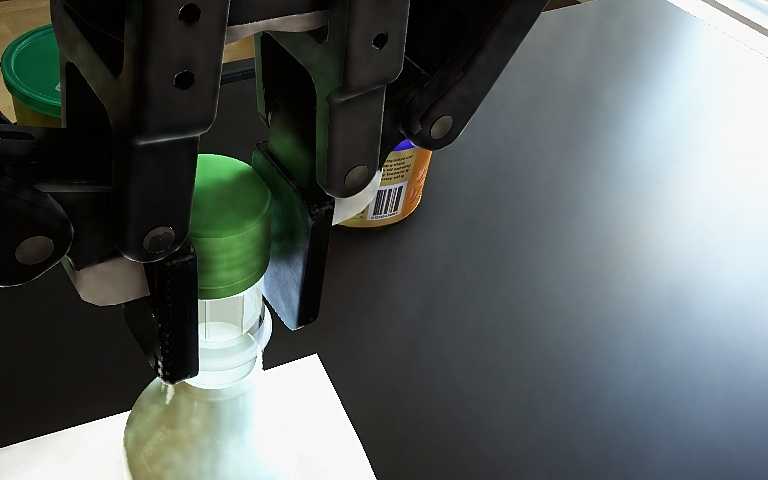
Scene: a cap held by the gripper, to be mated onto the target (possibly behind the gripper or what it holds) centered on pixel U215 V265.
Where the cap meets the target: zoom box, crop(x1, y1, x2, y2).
crop(110, 170, 310, 370)
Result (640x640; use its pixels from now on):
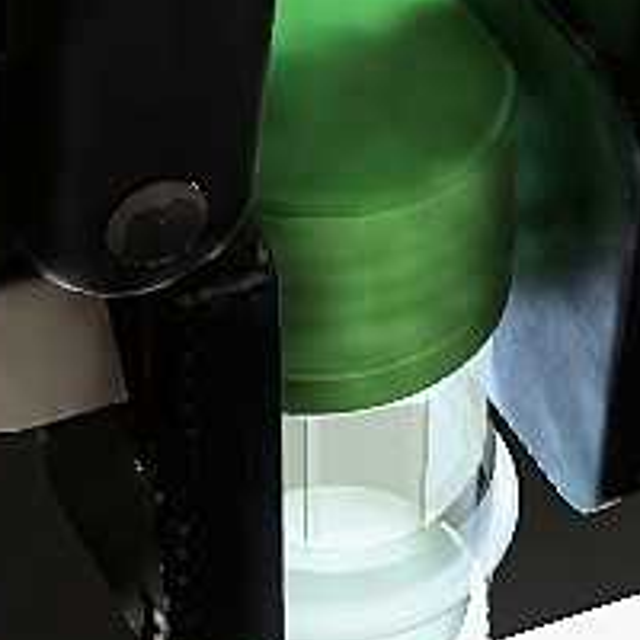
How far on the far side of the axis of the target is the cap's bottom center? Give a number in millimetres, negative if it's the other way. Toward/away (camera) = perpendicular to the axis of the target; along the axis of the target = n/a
-1.6
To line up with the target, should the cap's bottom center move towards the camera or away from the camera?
Away
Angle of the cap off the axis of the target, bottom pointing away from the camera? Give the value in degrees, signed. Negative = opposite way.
1
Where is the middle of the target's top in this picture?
[338, 306]
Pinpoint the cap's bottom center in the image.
[312, 268]
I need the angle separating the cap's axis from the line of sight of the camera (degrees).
44°
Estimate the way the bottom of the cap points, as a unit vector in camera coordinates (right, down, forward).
[-0.17, 0.71, 0.68]
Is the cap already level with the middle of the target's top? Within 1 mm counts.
No
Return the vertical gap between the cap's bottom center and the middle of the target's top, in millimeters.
5.2 mm
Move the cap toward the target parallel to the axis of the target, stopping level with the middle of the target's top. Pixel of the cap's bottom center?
[311, 323]
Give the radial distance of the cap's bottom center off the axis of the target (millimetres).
2.3 mm
